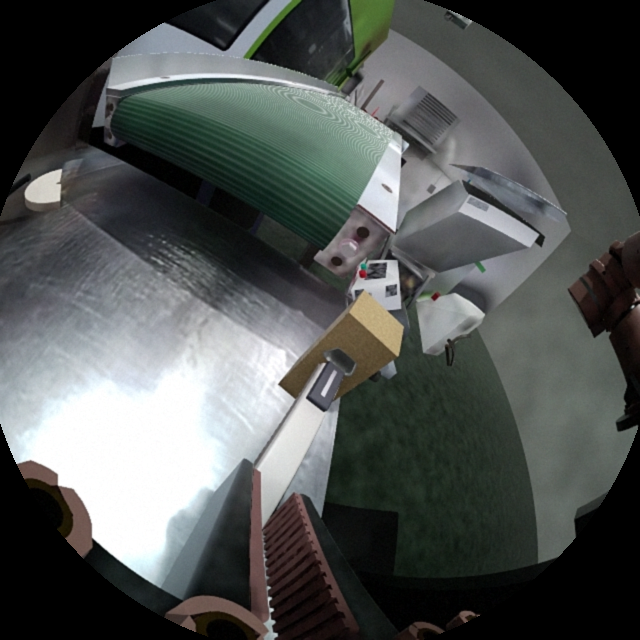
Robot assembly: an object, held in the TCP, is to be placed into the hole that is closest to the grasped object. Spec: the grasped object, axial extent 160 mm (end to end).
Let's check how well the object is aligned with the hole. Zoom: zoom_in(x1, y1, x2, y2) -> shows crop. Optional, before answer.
zoom_in(260, 310, 410, 460)
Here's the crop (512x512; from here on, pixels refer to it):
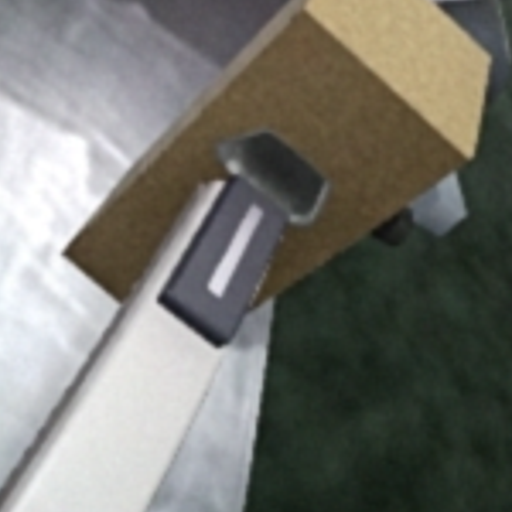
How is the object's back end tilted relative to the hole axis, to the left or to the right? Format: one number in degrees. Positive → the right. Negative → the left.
1
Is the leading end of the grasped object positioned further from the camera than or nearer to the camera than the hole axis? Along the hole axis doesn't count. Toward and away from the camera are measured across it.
further
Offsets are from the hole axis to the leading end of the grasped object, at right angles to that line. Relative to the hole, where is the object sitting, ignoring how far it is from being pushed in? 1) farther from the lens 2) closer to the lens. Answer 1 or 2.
1
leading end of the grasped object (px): (248, 204)
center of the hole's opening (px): (276, 175)
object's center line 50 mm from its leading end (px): (109, 452)
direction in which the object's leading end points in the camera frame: [0.37, -0.46, 0.80]
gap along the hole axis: 4 mm
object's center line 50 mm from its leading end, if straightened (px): (104, 446)
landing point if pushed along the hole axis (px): (256, 190)
